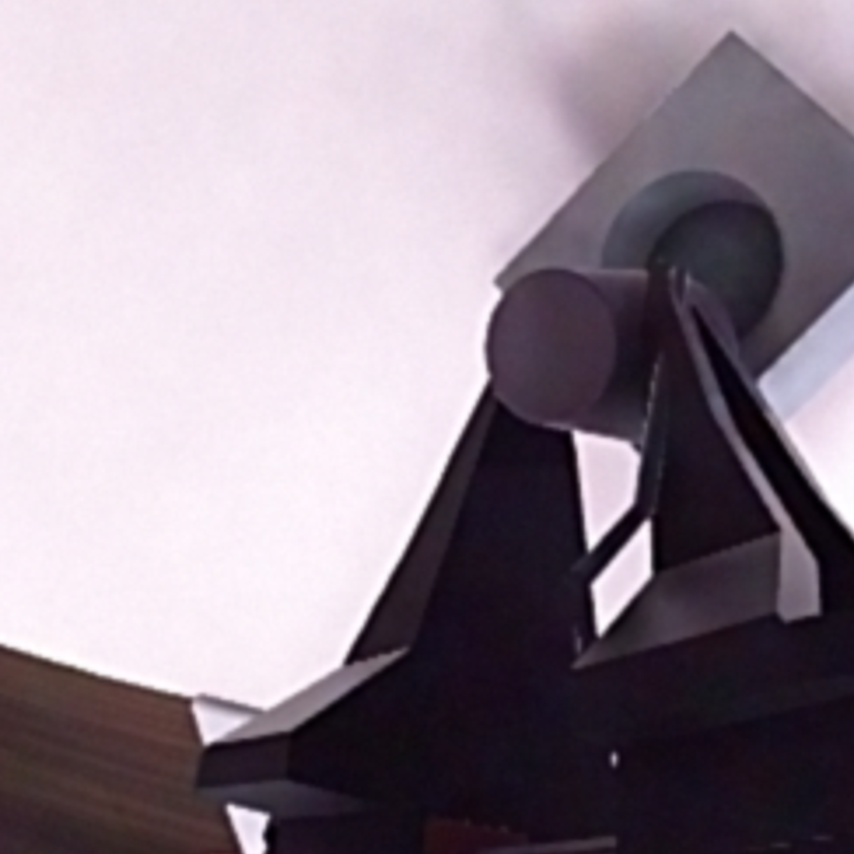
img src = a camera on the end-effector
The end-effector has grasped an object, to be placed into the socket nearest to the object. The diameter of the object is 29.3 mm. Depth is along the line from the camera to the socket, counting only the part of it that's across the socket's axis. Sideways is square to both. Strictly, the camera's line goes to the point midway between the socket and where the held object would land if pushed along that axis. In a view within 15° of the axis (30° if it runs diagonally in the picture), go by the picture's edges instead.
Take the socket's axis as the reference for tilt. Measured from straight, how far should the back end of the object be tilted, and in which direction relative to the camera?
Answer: 2.9°, toward the camera
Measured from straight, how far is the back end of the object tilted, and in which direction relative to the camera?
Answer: 2.9°, away from the camera
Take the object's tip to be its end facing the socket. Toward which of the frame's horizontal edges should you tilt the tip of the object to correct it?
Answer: Toward the bottom edge
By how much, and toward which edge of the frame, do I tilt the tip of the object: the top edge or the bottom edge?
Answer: 5.2° toward the bottom edge
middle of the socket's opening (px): (688, 262)
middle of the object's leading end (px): (656, 358)
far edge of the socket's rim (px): (609, 227)
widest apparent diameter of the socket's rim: 193 px
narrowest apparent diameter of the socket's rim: 178 px
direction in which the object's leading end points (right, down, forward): [0.44, 0.08, 0.90]
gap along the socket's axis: 5.7 mm
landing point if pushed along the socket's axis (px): (667, 362)
